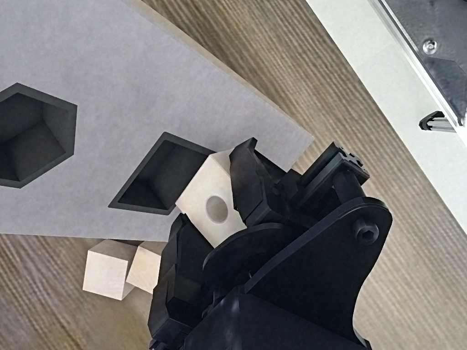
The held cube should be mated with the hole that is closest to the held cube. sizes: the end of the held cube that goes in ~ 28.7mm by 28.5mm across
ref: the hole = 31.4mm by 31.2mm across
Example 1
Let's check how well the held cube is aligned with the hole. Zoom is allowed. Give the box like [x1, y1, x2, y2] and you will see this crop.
[60, 10, 330, 280]
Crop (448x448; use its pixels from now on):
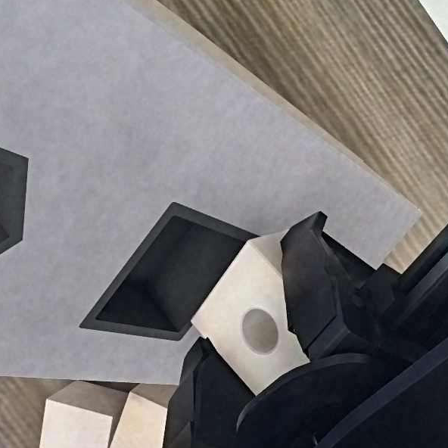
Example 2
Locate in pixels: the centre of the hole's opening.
(176, 279)
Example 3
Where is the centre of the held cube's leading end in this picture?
(255, 268)
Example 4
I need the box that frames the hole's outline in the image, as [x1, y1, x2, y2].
[94, 214, 250, 332]
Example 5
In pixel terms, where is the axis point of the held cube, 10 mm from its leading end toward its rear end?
(281, 298)
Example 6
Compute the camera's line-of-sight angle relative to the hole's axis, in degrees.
56 degrees
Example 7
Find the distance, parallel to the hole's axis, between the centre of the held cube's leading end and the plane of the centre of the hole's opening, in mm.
11.7 mm
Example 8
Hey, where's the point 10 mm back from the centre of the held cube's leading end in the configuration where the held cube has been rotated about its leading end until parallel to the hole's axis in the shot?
(280, 295)
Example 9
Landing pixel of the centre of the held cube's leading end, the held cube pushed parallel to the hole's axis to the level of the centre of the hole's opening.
(227, 239)
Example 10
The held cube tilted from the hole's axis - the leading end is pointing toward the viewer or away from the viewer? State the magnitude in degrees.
Toward, 12 degrees
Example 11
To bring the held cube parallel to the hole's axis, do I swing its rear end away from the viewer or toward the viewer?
Toward
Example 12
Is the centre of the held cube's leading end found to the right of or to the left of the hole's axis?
Right
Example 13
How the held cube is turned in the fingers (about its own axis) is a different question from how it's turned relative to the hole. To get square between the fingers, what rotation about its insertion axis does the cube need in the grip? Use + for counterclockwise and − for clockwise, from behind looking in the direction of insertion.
-9°
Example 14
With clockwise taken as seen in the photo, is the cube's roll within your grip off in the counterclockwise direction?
Yes
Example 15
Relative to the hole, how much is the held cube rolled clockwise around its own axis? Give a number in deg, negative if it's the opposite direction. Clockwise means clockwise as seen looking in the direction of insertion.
-20
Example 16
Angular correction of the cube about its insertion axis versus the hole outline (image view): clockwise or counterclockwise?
clockwise
